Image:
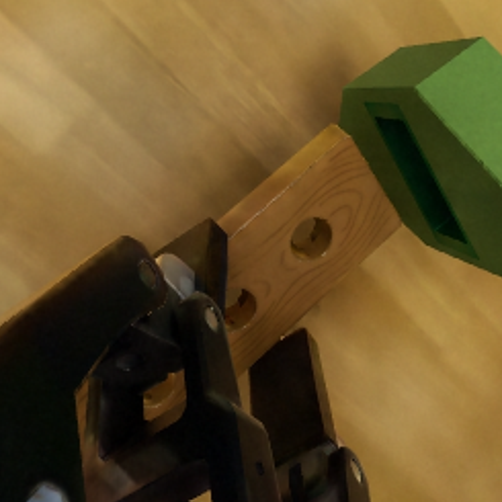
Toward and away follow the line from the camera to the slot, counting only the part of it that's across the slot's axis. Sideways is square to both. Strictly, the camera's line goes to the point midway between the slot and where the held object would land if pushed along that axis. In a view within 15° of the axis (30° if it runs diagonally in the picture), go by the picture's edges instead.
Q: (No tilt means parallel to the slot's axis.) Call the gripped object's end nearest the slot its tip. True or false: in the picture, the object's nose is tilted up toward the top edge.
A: True
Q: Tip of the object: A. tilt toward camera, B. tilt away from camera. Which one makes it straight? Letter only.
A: B
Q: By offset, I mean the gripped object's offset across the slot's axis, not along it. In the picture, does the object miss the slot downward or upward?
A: It misses upward in the picture.
